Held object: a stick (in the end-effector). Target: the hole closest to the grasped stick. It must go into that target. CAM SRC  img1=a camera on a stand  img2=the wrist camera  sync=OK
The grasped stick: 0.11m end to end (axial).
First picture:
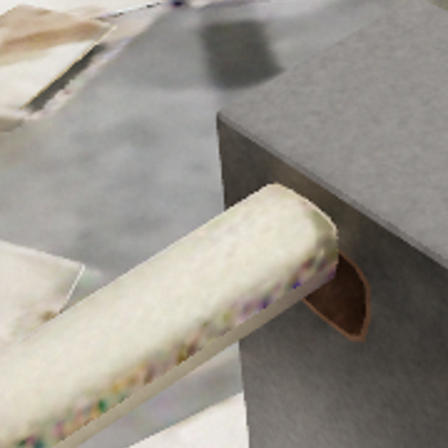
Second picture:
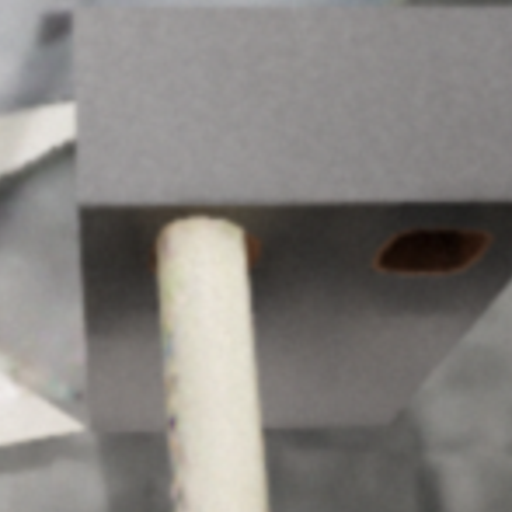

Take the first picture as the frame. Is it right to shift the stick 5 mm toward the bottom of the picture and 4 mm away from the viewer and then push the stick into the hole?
Yes. It's already straight, so go ahead.
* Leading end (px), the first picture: [310, 224]
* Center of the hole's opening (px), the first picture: [321, 277]
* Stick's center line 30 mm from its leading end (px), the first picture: [83, 370]
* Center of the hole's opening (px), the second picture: [204, 256]
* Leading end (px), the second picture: [198, 231]
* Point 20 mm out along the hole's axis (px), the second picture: [213, 391]
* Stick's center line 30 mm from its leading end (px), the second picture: [215, 448]
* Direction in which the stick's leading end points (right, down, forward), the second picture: [-0.05, -0.96, 0.27]
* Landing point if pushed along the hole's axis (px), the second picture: [198, 231]
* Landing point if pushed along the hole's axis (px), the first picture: [311, 224]
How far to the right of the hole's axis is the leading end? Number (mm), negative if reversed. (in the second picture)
-1
